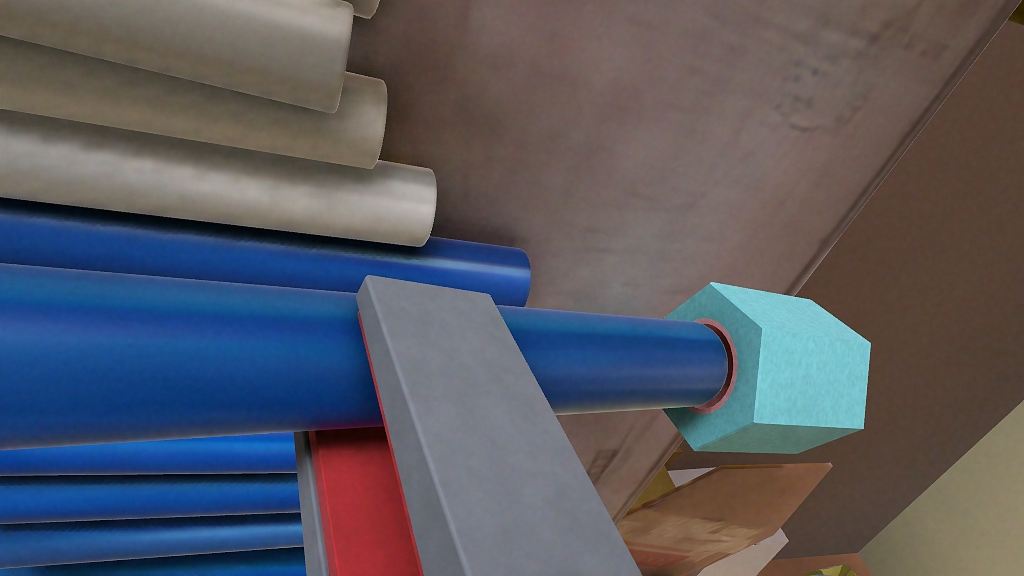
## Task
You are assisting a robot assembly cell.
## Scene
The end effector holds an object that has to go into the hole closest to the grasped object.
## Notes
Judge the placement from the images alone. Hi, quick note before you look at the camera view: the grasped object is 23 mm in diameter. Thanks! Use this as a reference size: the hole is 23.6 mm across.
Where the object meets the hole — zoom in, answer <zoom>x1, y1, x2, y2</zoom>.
<zoom>450, 196, 830, 576</zoom>
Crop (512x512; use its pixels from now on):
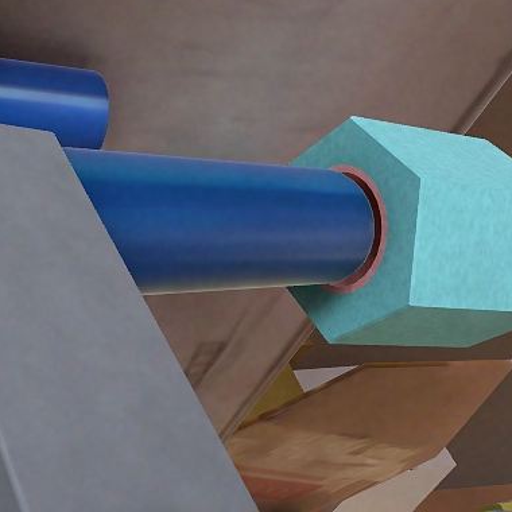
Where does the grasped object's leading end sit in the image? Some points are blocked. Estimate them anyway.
[325, 225]
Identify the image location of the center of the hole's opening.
[338, 228]
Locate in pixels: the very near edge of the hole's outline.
[381, 233]
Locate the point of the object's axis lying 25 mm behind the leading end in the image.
[245, 224]
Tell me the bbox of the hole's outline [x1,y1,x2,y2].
[300, 172, 381, 286]
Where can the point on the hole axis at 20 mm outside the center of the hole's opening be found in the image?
[260, 220]
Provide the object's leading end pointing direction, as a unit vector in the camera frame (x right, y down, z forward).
[0.78, 0.08, 0.63]
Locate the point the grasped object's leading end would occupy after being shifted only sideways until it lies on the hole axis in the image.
[319, 226]
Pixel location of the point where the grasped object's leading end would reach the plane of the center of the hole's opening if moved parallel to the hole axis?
[344, 227]
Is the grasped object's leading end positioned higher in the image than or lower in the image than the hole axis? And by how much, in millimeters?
0 mm
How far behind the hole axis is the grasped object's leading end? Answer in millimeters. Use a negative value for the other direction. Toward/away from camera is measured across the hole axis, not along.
-2
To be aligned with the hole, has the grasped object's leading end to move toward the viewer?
no
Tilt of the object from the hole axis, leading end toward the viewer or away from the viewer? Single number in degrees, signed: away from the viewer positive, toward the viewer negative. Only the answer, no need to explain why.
14.3
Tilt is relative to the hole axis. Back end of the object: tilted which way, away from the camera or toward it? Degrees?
Toward the camera, 14.3°
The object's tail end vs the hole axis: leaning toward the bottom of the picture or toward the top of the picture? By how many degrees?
3.1° down
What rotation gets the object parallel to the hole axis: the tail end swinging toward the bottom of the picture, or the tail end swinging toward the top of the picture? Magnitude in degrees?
3.1° up
